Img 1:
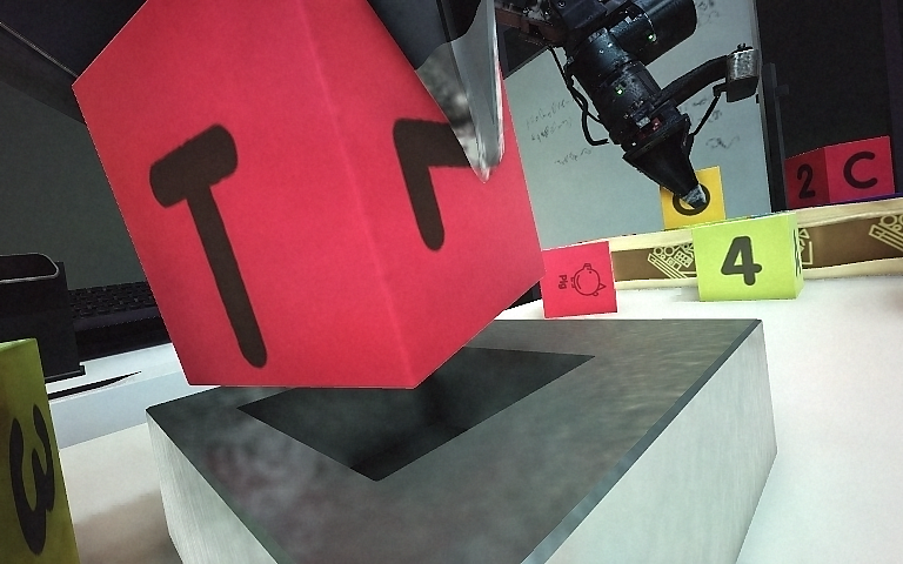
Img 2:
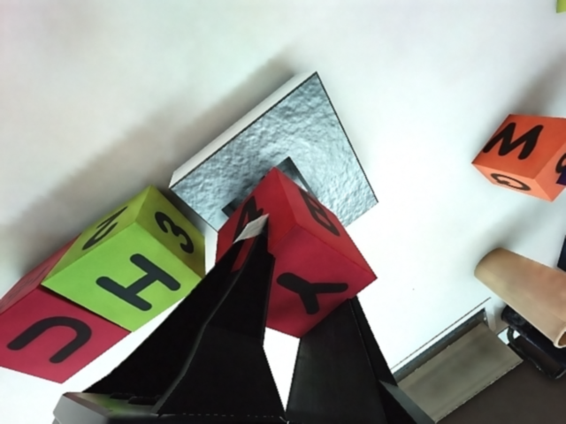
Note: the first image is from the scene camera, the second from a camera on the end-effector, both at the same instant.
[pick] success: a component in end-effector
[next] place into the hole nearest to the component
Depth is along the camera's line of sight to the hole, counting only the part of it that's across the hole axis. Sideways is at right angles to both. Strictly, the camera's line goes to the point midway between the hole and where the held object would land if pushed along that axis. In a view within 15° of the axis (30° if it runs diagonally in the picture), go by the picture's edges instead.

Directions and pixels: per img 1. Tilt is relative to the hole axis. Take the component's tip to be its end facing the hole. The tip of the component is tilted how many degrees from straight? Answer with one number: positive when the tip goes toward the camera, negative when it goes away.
-5°
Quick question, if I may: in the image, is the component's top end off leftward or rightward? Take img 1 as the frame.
It is off 7° leftward.
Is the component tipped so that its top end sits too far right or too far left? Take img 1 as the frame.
left
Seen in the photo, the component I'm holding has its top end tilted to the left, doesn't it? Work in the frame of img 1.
Yes
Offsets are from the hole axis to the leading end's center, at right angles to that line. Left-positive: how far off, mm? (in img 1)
4 mm
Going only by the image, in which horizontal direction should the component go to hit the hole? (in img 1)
Rightward
